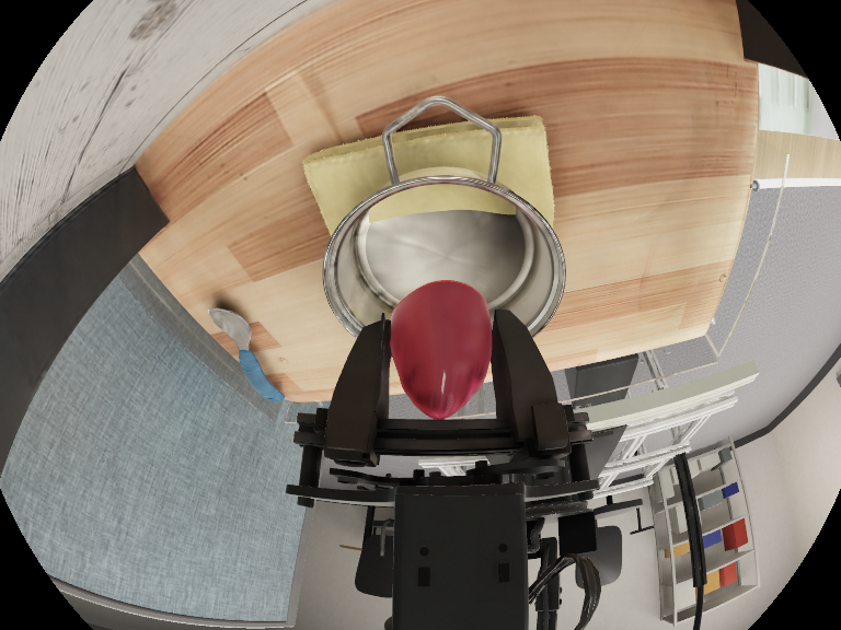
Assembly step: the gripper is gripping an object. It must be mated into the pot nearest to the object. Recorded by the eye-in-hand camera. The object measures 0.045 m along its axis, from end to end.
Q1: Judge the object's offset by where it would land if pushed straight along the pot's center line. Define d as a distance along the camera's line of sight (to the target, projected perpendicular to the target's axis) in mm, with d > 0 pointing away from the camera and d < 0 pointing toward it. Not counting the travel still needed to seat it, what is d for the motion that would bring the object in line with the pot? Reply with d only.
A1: -7.5
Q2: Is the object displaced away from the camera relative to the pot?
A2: Yes
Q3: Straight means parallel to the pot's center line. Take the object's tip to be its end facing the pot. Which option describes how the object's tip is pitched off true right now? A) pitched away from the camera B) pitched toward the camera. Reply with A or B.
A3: B
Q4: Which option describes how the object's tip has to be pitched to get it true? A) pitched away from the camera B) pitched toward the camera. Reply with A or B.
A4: A
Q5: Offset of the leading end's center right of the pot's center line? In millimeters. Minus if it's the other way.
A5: 0.0
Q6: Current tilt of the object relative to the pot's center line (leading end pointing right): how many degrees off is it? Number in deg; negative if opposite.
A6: -3.4
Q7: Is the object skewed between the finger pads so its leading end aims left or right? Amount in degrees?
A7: Right, 0.1°
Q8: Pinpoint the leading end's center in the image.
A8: (441,316)
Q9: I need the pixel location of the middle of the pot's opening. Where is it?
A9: (442,296)
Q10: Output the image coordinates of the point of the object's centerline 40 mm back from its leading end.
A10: (444,408)
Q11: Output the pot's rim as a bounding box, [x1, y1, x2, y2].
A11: [326, 179, 561, 365]
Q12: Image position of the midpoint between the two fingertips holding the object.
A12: (441,333)
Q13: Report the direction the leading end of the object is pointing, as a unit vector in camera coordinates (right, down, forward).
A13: [0.01, -0.80, 0.60]
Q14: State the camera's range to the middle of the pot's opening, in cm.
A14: 12.7 cm
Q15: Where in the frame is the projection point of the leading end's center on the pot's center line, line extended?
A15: (442,302)
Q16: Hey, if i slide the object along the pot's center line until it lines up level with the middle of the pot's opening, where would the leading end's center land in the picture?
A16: (441,309)
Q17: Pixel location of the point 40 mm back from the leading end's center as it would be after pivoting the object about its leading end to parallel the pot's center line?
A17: (437,402)
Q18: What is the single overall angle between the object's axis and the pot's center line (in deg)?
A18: 8.2°
